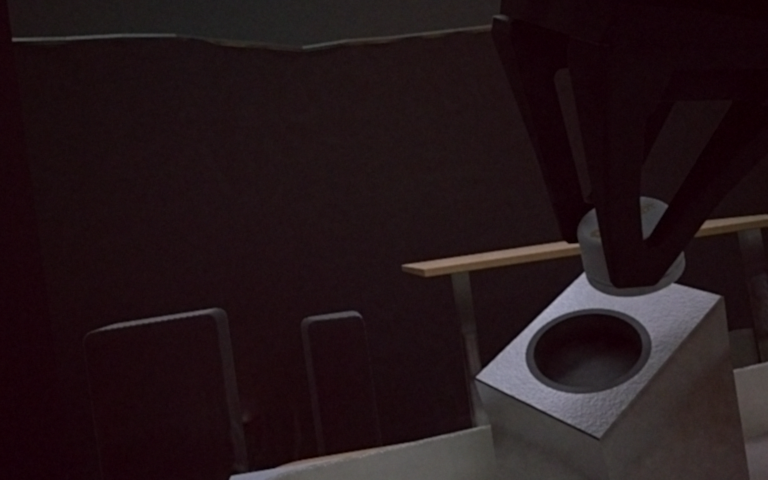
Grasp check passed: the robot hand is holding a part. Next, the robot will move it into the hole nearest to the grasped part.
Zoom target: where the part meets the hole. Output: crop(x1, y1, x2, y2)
crop(418, 130, 768, 480)
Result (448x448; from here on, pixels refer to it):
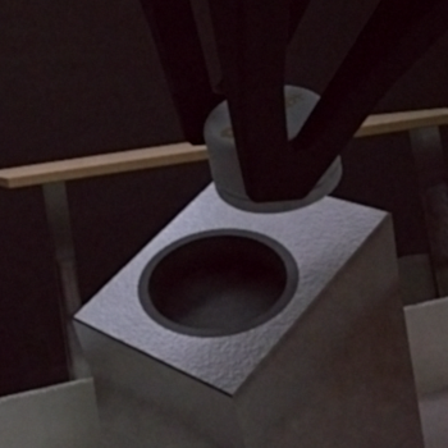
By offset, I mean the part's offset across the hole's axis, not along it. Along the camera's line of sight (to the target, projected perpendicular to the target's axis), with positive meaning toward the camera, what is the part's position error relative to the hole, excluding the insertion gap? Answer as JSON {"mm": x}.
{"mm": -9.8}
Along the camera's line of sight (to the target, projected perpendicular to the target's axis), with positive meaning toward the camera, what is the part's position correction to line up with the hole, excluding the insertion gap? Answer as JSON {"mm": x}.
{"mm": 9.8}
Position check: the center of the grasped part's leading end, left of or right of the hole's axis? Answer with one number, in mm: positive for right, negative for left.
20.7
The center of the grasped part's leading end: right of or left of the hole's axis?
right
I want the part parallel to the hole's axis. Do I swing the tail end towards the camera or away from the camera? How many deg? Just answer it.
1° towards
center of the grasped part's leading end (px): (276, 177)
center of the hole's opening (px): (215, 279)
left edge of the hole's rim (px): (147, 290)
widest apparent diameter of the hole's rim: 140 px
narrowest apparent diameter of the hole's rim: 93 px
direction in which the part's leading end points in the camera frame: [0.34, 0.82, 0.46]
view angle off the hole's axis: 48°
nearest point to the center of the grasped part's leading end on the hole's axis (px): (199, 215)
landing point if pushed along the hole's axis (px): (289, 242)
